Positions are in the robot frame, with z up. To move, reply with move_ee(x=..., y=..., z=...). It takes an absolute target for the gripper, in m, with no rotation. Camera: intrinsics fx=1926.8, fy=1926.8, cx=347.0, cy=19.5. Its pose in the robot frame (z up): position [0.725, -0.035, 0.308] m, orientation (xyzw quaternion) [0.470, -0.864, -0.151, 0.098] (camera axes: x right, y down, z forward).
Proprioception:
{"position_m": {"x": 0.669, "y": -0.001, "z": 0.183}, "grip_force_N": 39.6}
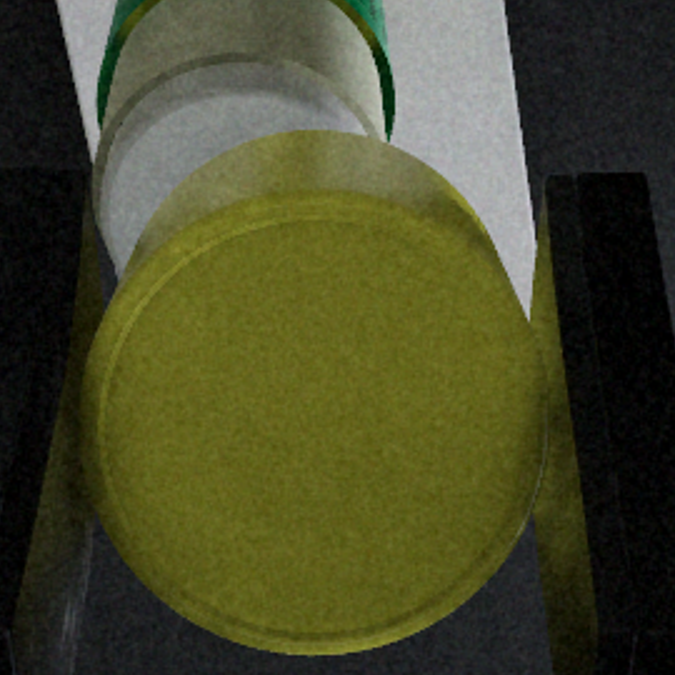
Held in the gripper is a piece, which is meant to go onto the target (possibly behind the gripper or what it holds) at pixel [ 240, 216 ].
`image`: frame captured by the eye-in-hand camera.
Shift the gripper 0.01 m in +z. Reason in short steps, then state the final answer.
Now at {"x": 0.669, "y": -0.001, "z": 0.183}
Move by {"x": 0.000, "y": 0.000, "z": 0.010}
x: 0.669 + 0.000 = 0.669
y: -0.001 + 0.000 = -0.001
z: 0.183 + 0.010 = 0.193
So: move_ee(x=0.669, y=-0.001, z=0.193)
